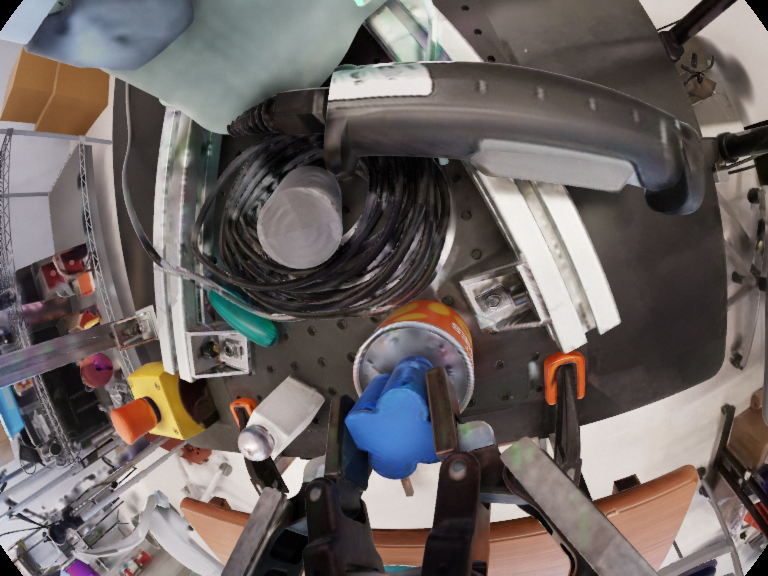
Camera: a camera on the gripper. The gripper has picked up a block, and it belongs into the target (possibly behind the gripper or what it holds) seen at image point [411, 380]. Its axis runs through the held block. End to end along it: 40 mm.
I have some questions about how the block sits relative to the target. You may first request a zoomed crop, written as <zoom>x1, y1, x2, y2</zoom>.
<zoom>320, 280, 510, 470</zoom>
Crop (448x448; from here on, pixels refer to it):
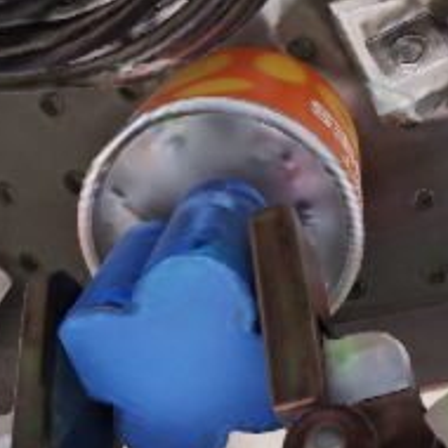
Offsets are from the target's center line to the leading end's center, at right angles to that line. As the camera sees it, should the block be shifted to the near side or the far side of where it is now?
the near side
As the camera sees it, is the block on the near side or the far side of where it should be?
the far side
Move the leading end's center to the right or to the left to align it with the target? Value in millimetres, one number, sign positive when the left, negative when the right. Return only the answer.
2.0
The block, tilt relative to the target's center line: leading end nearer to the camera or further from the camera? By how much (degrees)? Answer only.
5° further
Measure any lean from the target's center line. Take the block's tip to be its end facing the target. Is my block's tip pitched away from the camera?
Yes.
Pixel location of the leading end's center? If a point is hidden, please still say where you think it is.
(214, 274)
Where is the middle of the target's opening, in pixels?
(216, 238)
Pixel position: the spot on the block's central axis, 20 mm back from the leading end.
(199, 317)
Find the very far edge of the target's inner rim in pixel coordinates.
(183, 337)
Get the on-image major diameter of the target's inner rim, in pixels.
257
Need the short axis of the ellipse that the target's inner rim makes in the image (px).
227
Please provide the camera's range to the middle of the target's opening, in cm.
16.8 cm
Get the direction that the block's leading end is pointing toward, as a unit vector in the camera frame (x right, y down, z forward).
[0.21, -0.09, 0.97]
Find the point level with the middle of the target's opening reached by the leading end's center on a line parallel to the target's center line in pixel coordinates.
(220, 253)
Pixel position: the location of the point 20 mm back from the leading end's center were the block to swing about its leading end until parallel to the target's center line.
(197, 325)
